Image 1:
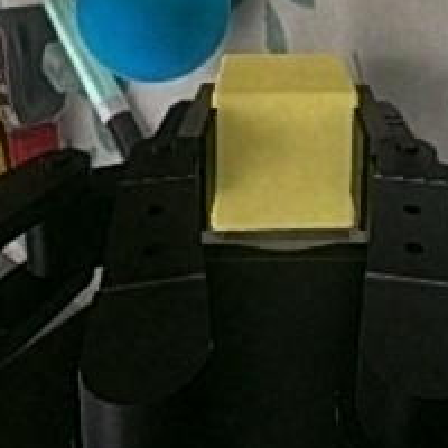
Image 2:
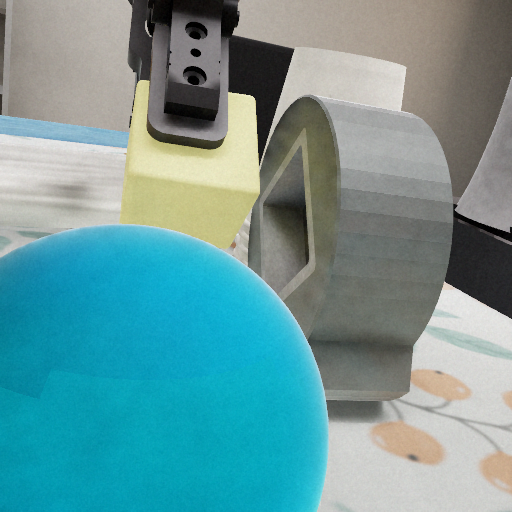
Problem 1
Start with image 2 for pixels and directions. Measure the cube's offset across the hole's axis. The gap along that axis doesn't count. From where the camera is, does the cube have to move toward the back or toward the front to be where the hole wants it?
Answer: front
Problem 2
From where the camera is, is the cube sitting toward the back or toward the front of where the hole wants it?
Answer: back
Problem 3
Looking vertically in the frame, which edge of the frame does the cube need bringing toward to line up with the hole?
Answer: The bottom edge
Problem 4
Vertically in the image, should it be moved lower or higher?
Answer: Lower
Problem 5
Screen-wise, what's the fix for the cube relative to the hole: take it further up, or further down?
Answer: Take it further down on the screen.
